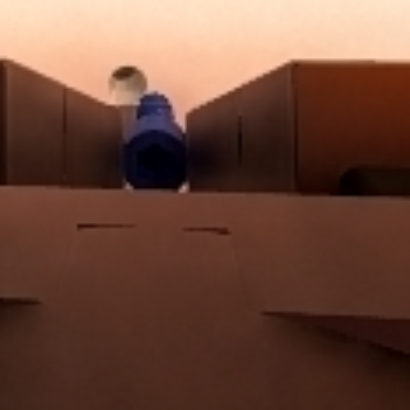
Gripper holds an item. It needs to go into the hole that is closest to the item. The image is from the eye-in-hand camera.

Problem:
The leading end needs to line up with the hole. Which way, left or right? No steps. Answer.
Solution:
Left
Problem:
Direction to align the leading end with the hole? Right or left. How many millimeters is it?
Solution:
4.4 mm left
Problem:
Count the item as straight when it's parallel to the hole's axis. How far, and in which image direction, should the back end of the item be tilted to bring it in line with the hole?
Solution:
6.5° to the right
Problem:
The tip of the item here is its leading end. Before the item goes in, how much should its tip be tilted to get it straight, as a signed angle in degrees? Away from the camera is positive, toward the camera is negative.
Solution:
-8.9°
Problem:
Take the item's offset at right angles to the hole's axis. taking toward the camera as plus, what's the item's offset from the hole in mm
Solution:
-5.9 mm
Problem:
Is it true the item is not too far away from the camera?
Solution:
No
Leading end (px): (155, 110)
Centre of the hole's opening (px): (127, 85)
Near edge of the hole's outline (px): (121, 67)
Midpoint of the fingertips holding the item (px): (160, 136)
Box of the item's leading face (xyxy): [136, 91, 173, 128]
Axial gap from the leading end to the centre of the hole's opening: 3.7 mm
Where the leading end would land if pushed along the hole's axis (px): (152, 102)
